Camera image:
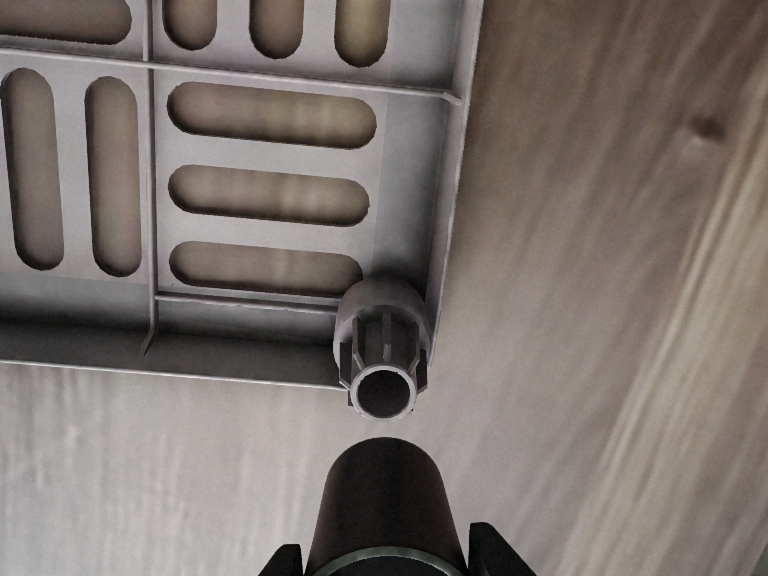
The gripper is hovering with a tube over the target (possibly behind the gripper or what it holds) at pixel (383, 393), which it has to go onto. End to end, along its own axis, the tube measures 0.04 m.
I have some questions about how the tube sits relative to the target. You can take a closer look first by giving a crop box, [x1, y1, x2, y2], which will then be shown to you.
[190, 196, 570, 576]
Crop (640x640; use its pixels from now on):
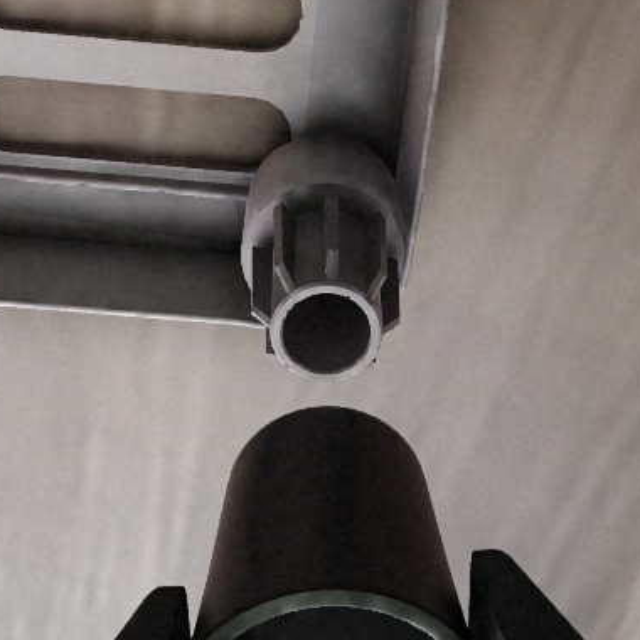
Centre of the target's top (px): [325, 333]
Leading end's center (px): [326, 492]
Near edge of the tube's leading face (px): [324, 400]
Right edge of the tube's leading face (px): [425, 489]
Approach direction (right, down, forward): [-0.02, -0.35, 0.93]
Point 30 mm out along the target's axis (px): [330, 480]
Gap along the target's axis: 18.6 mm
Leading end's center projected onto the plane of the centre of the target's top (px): [324, 401]
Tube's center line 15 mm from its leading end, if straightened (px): [329, 584]
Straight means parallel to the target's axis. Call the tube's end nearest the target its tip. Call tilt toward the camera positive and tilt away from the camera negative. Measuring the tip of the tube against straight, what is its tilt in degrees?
-8°
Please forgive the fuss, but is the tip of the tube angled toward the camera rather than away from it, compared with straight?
No
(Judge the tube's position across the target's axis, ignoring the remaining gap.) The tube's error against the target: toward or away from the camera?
Away
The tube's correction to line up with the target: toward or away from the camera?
Toward
